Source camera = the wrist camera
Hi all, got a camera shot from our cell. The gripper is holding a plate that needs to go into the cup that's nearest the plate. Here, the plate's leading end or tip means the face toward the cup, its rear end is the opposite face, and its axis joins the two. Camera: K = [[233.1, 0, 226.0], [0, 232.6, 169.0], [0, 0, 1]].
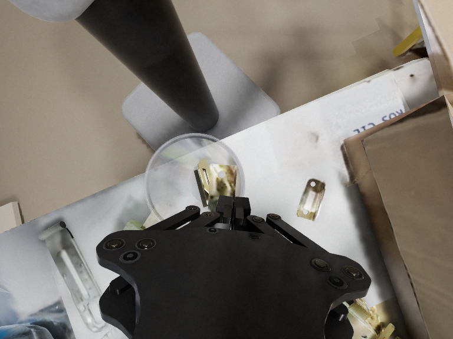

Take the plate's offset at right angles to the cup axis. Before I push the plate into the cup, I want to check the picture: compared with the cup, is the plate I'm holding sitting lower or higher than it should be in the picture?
lower

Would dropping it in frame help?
No

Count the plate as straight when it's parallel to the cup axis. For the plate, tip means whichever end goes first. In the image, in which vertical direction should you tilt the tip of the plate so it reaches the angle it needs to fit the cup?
Down

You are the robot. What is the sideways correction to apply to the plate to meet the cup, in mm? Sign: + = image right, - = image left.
-20.2 mm

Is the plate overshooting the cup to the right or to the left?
right

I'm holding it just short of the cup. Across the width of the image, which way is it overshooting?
To the right.
